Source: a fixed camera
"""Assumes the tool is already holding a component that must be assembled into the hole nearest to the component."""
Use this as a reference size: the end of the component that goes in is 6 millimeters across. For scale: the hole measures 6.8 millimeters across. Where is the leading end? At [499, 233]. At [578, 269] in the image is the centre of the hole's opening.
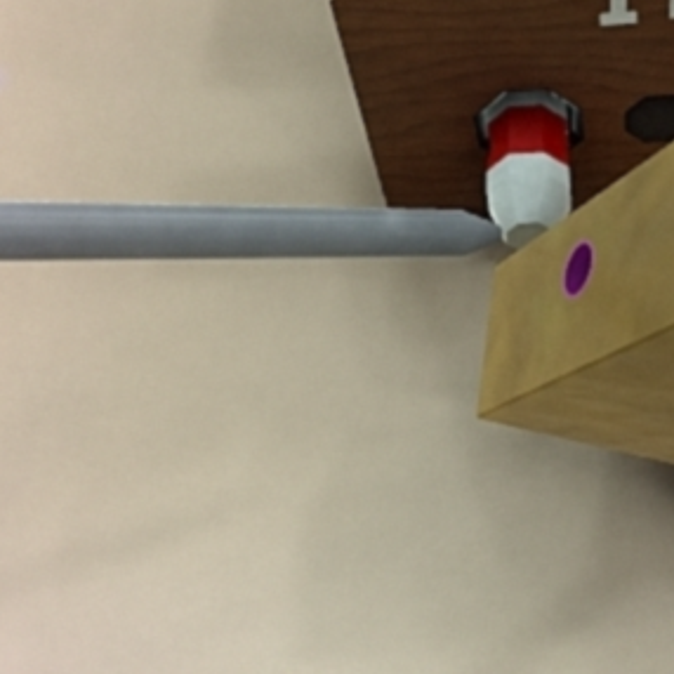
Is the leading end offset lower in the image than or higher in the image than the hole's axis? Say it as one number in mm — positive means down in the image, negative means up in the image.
-1.4
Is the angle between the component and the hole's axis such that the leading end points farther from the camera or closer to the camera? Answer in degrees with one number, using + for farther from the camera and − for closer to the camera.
14
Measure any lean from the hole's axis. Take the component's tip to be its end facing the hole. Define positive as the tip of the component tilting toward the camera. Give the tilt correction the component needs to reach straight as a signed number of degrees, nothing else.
14
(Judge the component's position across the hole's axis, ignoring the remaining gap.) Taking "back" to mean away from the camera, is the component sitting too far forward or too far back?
too far back
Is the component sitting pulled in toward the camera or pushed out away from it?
Pushed out away from the camera, 7.2 mm.
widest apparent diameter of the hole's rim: 54 px
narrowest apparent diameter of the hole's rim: 22 px
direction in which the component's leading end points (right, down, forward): [0.81, -0.03, 0.59]
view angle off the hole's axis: 65 degrees
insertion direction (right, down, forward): [0.88, 0.25, 0.41]
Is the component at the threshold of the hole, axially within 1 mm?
no
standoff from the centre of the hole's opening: 8.9 mm
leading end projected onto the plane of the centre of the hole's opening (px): [559, 252]
